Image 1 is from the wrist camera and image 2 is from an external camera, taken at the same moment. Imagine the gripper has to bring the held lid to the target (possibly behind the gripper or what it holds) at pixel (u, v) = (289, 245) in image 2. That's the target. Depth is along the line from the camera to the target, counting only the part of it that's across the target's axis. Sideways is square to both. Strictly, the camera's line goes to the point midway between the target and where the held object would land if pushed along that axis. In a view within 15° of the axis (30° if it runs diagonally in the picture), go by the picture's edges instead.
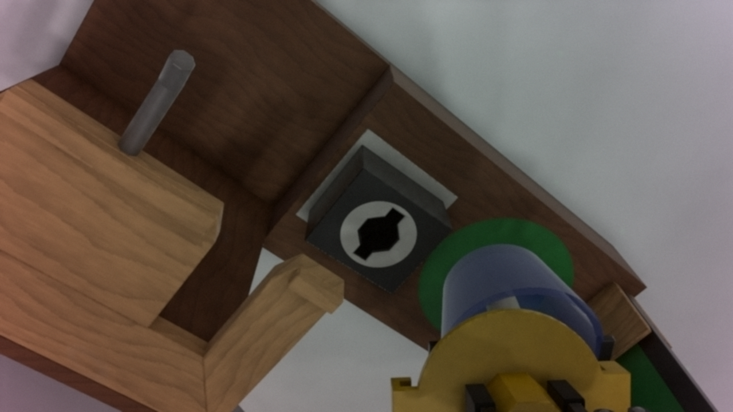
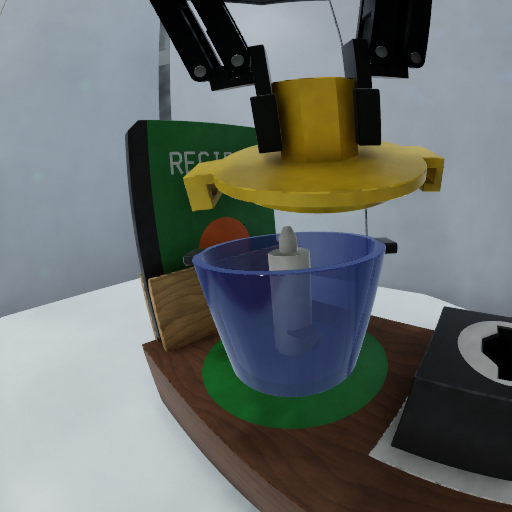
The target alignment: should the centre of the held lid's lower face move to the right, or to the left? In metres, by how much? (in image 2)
0.012 m left
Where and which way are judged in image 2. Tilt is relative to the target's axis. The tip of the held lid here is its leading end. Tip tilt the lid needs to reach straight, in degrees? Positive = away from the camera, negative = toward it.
-23°
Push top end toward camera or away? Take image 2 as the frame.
away
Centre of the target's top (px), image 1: (521, 354)
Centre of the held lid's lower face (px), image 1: (503, 390)
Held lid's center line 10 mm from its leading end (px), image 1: (510, 402)
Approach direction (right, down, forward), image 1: [-0.02, -0.46, 0.89]
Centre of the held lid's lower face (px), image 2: (320, 187)
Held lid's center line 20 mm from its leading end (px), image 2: (316, 129)
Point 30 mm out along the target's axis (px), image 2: (281, 160)
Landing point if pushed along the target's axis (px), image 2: (324, 243)
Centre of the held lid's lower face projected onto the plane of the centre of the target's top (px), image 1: (491, 354)
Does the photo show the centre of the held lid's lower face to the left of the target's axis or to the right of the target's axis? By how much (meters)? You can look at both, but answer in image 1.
0.012 m left
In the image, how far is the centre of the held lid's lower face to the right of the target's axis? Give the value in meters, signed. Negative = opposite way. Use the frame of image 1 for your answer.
-0.012
